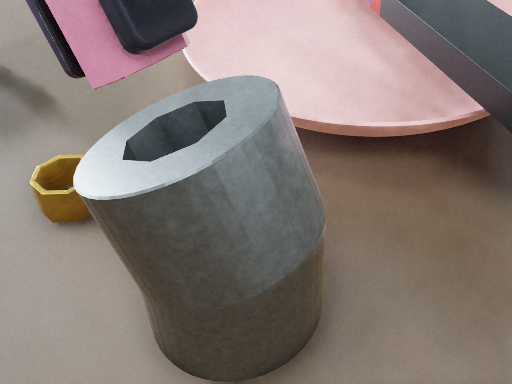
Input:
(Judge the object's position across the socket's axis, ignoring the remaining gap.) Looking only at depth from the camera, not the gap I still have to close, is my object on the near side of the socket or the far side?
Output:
It's on the far side.
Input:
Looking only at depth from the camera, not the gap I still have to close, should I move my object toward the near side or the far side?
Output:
Toward the near side.
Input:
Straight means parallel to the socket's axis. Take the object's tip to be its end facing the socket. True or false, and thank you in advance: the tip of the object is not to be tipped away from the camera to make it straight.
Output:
False
